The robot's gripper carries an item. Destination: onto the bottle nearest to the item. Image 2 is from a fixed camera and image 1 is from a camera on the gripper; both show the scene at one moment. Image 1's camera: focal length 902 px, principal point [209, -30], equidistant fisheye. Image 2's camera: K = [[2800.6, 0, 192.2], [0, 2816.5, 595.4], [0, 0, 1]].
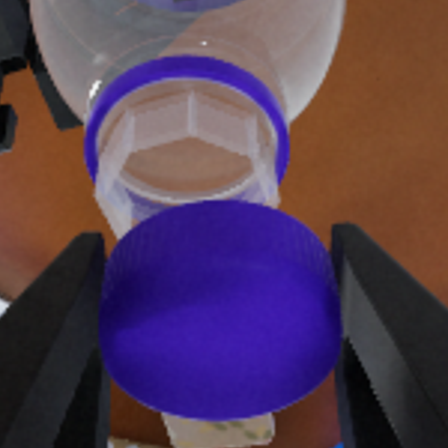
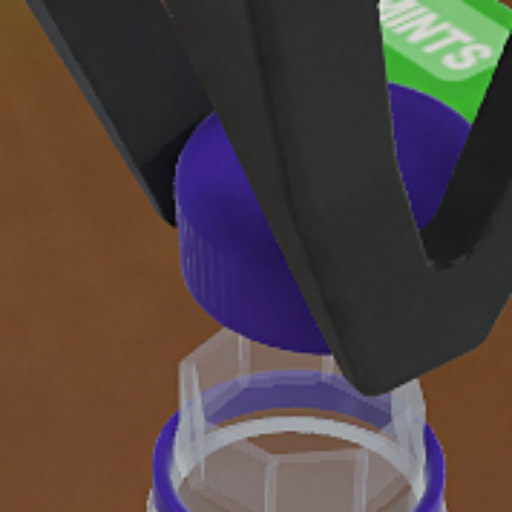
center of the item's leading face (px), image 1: [218, 287]
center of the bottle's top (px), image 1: [187, 201]
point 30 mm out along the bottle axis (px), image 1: [186, 380]
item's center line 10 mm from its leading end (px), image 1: [220, 344]
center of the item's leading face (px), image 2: [333, 257]
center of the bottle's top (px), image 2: [302, 383]
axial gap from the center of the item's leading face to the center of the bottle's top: 10.2 mm
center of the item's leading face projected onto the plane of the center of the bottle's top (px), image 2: [329, 341]
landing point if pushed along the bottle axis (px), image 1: [217, 233]
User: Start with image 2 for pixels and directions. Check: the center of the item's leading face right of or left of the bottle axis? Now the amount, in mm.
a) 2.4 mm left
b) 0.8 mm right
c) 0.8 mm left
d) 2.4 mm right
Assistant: d
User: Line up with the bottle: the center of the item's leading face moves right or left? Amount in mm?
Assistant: left, 2.4 mm
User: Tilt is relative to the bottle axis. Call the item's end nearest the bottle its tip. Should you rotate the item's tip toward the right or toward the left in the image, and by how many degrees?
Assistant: Toward the left, 2°
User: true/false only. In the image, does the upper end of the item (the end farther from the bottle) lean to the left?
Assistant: true
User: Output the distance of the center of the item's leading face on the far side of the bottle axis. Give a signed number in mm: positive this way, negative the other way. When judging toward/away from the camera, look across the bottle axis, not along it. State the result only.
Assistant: 6.7
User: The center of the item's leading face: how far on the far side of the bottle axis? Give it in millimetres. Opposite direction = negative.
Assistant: 6.7
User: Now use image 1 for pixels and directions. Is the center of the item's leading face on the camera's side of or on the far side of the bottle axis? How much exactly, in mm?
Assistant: far side, 5.9 mm
